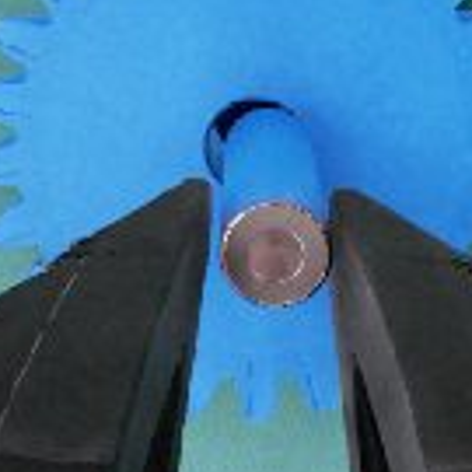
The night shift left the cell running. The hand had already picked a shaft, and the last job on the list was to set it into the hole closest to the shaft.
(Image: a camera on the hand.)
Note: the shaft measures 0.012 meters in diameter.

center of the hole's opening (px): [255, 147]
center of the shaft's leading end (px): [267, 149]
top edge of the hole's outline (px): [255, 100]
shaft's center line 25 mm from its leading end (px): [271, 195]
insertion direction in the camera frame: [-0.01, -0.15, 0.99]
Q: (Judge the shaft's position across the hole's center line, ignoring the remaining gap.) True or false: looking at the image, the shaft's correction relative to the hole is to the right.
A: False
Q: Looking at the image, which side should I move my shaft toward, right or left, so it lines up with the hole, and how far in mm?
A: Left, 1.7 mm
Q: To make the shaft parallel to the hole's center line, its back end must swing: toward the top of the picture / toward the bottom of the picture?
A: up
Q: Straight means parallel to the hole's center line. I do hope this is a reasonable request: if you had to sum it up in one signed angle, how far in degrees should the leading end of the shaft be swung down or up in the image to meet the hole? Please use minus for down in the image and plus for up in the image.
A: -6°
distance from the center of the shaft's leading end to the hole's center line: 1.7 mm
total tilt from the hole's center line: 6°
